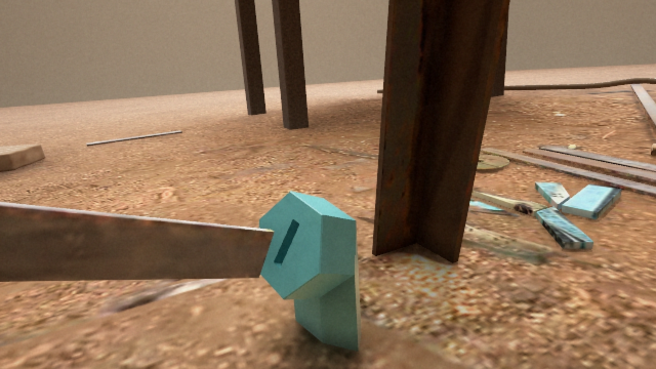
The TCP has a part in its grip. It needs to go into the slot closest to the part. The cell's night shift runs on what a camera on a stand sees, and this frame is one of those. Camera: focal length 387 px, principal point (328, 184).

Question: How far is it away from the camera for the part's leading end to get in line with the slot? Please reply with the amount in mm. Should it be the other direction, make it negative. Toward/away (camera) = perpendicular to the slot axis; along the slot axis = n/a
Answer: 2.3
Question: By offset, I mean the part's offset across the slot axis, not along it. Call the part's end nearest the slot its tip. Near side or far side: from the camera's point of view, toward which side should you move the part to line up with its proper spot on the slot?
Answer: Far side
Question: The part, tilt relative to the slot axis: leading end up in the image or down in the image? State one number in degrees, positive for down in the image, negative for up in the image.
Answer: -1
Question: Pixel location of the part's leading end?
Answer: (265, 253)
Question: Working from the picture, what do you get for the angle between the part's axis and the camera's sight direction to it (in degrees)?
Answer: 51°
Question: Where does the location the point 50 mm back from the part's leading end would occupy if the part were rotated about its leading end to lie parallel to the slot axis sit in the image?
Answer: (126, 245)
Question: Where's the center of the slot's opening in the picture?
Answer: (286, 243)
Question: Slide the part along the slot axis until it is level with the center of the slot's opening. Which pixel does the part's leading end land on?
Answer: (289, 255)
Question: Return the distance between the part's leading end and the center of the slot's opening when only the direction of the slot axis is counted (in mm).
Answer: 12.4 mm
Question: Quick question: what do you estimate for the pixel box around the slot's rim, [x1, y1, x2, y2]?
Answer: [273, 218, 299, 269]
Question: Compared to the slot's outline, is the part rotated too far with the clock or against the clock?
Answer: against
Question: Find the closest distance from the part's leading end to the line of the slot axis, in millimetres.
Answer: 5.0 mm
